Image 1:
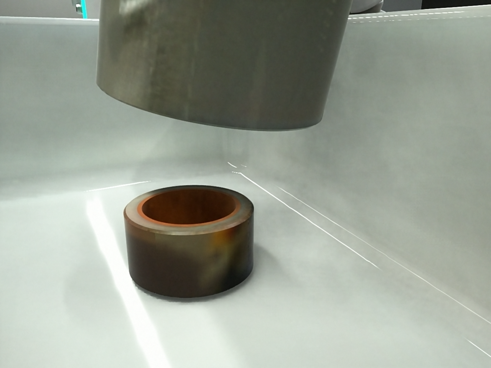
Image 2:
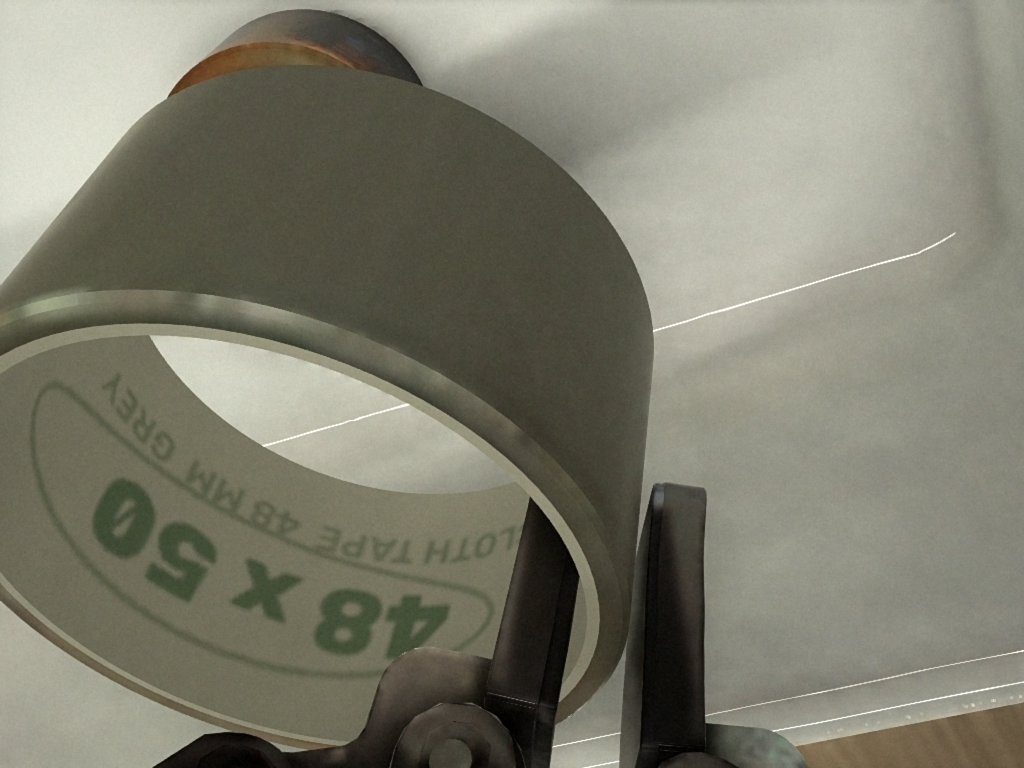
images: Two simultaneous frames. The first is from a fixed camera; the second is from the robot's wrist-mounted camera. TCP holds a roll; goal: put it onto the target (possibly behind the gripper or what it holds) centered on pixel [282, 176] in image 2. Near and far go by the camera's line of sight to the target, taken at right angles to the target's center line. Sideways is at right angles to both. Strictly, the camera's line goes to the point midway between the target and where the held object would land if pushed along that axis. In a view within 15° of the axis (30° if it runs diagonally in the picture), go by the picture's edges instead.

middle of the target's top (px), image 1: [189, 205]
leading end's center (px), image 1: [213, 96]
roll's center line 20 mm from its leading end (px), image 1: [221, 43]
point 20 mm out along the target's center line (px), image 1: [186, 152]
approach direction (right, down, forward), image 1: [0.00, 0.95, 0.32]
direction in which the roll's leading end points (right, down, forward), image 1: [-0.18, 0.91, 0.38]
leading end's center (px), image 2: [370, 326]
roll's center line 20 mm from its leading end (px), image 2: [335, 417]
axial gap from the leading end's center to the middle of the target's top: 36.7 mm
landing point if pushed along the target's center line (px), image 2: [409, 227]
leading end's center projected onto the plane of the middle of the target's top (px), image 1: [215, 185]

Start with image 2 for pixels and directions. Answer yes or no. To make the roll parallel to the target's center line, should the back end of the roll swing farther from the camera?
no

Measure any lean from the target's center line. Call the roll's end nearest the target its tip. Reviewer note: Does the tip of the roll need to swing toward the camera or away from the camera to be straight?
The tip needs to swing 11° away from the camera.

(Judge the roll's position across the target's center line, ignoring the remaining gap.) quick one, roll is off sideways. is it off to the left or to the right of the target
to the right

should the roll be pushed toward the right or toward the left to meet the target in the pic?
toward the left
